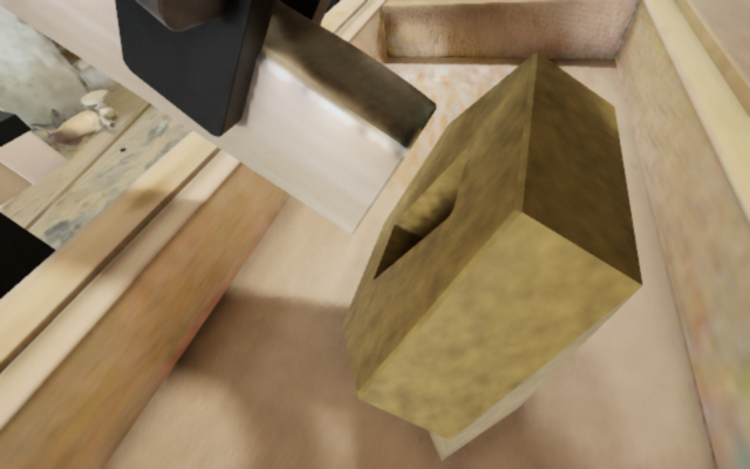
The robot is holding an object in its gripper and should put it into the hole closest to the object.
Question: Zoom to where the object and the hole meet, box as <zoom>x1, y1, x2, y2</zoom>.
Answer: <zoom>280, 0, 690, 410</zoom>
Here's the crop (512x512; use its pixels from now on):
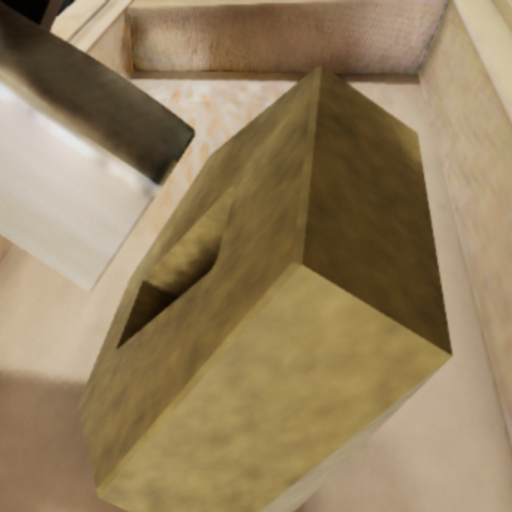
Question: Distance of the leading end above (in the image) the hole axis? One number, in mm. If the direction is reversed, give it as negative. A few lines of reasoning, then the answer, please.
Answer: Leading end at [139, 219], hole at [169, 274]
Gap along the axis ≈ 10.5 mm
Pushed straight in, it lands at [185, 246]
Its miss has a component of 32.5 px up in the image
Scale that way ≈ 5.13 px/mm
Offset = 32.5 / 5.13 = 6.3 mm
Answer: 6.3
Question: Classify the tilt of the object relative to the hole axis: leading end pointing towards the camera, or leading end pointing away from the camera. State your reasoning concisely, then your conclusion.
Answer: Leading end at [139, 219]
20 mm back along its center line: [51, 160]
If it were straight, that would be at [46, 165]
The difference has a component of 1.6 px away from the camera
At about 0.84 px/mm, that's 1.6 / 0.84 = 1.9 mm
Its back end leans asin(1.9 / 20) = 5° that way, so its leading end points towards the camera
Answer: Towards
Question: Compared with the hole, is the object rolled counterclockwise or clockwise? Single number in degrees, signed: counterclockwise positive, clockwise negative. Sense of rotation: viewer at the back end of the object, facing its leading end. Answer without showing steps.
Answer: -3
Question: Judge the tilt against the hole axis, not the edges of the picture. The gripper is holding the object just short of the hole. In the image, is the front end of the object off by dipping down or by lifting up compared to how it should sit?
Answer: down
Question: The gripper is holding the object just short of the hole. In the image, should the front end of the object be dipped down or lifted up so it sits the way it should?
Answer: up
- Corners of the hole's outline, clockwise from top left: [238, 177], [214, 268], [115, 350], [143, 278]
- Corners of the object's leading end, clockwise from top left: [204, 121], [159, 191], [90, 294], [127, 235]
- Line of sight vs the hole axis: 76 deg
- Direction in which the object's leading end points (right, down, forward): [0.84, 0.55, 0.07]
